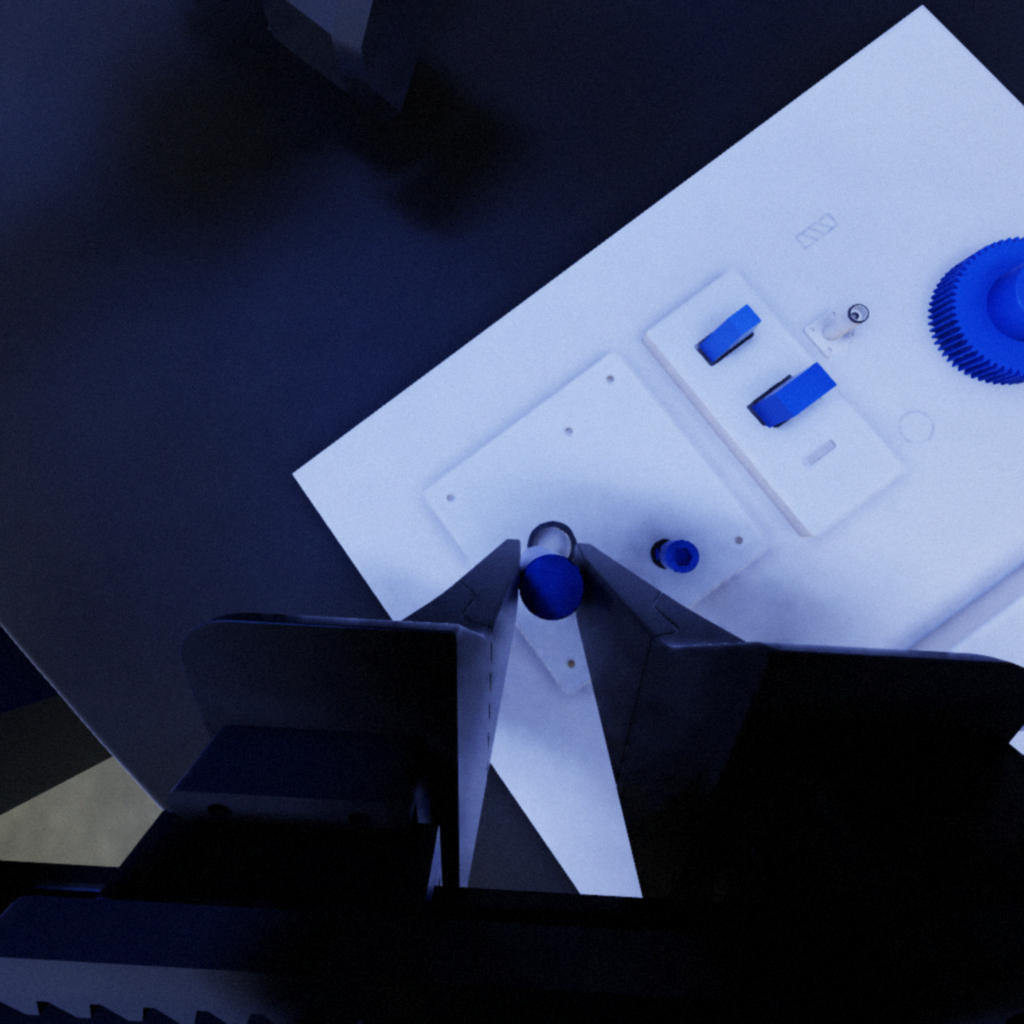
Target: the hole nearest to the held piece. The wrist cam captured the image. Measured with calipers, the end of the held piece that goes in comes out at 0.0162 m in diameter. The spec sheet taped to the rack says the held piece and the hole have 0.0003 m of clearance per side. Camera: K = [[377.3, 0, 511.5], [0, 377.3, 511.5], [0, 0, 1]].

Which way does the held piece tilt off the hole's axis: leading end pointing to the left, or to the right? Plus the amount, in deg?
3° left
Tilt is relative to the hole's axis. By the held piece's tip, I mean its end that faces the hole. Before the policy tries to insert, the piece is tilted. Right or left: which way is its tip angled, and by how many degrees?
Left, 3 degrees
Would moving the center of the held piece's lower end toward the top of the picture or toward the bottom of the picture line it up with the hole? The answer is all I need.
Up
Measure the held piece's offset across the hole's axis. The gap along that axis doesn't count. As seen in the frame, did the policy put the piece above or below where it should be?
Below
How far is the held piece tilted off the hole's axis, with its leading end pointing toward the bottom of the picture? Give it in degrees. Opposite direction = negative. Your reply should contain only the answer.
-1
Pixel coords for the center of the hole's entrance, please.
(552, 546)
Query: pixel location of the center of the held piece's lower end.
(538, 567)
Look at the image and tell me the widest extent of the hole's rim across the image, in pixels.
39
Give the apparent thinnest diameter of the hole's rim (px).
38
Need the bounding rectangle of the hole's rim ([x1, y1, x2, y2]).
[532, 527, 571, 565]
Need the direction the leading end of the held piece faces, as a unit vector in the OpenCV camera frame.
[0.00, 0.05, 1.00]
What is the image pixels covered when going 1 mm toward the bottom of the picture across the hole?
2.3
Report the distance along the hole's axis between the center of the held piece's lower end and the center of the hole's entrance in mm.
Unclear from nearly end-on: probably 10 to 28 mm. A side view would settle it.
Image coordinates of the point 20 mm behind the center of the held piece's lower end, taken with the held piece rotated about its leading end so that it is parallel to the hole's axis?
(539, 572)
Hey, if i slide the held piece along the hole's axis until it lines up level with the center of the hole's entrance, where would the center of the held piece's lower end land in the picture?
(537, 562)
